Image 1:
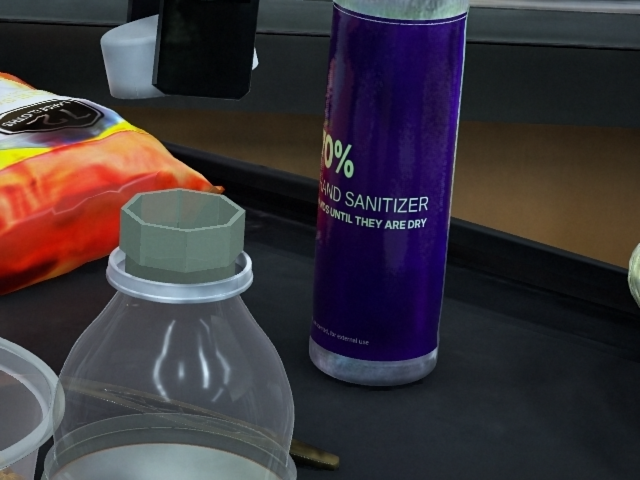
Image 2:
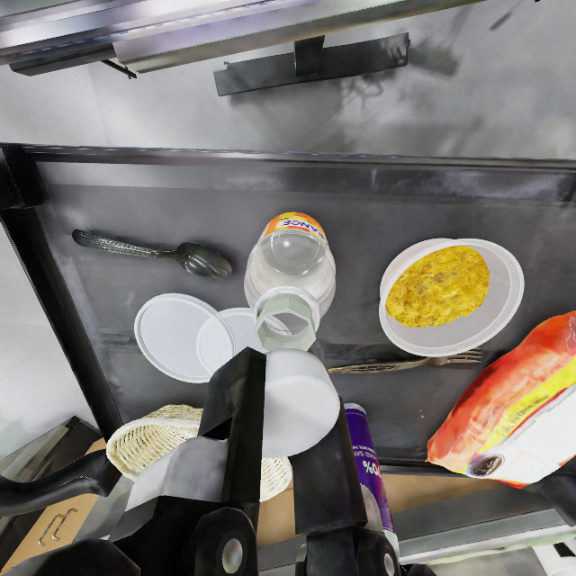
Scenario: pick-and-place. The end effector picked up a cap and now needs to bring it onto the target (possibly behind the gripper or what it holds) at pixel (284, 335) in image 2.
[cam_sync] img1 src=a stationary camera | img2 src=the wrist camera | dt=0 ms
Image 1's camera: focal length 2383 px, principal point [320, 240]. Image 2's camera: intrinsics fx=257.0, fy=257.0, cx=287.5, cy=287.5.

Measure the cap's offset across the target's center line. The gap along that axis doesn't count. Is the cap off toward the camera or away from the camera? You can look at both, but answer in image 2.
toward the camera
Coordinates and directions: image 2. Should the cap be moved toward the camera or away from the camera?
away from the camera
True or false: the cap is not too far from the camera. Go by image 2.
True
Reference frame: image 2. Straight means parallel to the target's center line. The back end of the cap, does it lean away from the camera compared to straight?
No
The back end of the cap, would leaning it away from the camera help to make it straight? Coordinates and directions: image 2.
Yes
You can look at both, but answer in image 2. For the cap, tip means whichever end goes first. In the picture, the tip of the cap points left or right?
left
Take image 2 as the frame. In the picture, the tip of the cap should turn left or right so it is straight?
right
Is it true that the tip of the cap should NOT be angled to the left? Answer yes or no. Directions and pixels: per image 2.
yes
